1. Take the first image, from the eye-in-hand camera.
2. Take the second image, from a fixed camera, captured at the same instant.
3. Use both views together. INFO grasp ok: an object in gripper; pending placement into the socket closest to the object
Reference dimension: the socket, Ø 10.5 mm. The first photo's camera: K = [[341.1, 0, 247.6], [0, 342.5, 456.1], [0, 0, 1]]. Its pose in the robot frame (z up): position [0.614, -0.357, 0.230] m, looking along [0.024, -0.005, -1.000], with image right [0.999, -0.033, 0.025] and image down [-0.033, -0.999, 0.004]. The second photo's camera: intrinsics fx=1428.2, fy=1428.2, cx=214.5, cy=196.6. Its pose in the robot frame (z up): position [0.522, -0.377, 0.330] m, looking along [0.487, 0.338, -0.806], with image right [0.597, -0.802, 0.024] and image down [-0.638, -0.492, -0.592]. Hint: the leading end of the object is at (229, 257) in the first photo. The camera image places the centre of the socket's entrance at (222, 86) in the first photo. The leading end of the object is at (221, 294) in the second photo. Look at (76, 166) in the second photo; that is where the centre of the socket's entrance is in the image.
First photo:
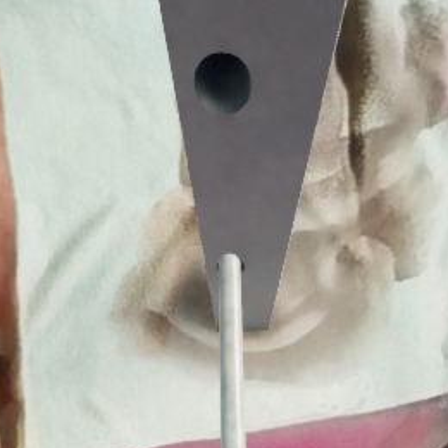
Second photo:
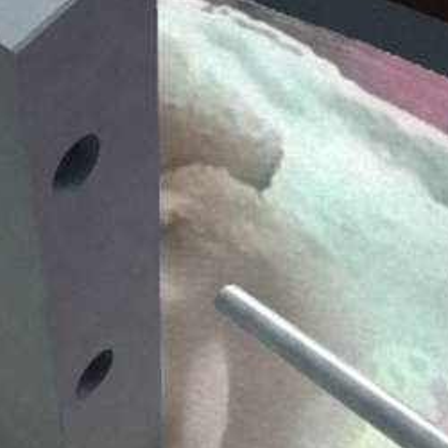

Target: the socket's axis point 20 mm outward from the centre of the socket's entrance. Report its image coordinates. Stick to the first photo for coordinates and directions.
(226, 195)
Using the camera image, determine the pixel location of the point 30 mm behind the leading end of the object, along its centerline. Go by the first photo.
(232, 401)
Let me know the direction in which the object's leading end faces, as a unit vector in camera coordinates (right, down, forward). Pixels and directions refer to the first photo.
[-0.02, -1.00, -0.08]
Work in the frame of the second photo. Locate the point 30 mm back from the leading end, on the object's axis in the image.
(394, 418)
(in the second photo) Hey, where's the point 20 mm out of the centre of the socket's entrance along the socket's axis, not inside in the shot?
(187, 236)
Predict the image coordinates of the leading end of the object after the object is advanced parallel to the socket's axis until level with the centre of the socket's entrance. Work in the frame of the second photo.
(79, 204)
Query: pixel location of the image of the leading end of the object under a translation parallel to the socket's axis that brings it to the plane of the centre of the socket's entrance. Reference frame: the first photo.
(225, 133)
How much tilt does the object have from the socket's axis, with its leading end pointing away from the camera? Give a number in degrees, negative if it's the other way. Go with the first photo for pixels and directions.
-5
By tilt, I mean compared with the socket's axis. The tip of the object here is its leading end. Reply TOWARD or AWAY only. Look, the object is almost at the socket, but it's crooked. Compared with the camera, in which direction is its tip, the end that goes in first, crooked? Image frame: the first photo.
TOWARD
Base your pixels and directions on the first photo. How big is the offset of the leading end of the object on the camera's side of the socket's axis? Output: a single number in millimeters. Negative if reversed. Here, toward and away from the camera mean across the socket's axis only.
-9.2
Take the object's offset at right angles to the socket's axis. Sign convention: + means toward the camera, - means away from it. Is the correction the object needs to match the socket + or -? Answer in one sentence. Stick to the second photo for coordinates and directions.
The correction is +.
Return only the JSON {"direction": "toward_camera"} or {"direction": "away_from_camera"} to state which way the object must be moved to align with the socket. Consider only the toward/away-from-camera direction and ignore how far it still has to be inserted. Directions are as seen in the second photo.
{"direction": "toward_camera"}
